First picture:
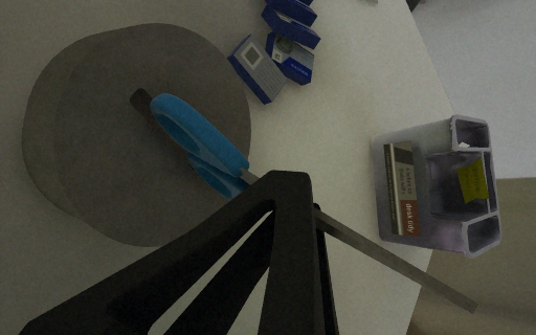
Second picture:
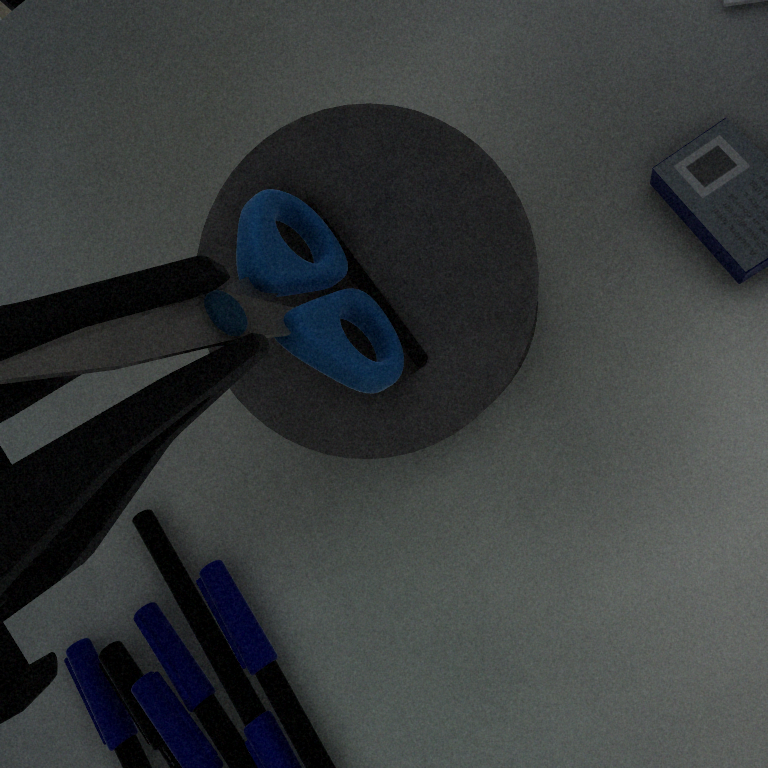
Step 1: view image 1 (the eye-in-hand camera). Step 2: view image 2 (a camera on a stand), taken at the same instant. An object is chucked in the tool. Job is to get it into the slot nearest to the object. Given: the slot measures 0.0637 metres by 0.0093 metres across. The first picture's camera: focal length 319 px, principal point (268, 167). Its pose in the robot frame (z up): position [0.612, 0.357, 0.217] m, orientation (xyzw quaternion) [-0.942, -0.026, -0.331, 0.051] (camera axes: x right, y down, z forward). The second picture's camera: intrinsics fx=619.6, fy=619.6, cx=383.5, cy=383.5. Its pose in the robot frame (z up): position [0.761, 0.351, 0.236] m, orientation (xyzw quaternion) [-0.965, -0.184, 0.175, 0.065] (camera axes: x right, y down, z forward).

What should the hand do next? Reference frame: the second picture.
Swing the object's tail end 8° right and 8° up in the image, pivoting on its leading end. Twist it 4° counterclockwise, as seen from its tail end. Then guide it straight in.
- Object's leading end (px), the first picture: (181, 141)
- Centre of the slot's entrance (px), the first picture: (178, 141)
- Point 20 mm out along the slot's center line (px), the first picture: (204, 146)
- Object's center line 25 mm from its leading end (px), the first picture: (209, 156)
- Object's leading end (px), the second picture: (354, 284)
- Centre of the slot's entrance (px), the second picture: (357, 286)
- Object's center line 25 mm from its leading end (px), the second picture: (320, 293)
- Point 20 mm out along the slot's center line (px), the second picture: (341, 283)
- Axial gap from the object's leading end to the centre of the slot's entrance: 3.1 mm
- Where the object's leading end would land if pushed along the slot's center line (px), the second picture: (356, 285)
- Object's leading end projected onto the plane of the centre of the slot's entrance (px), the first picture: (177, 140)
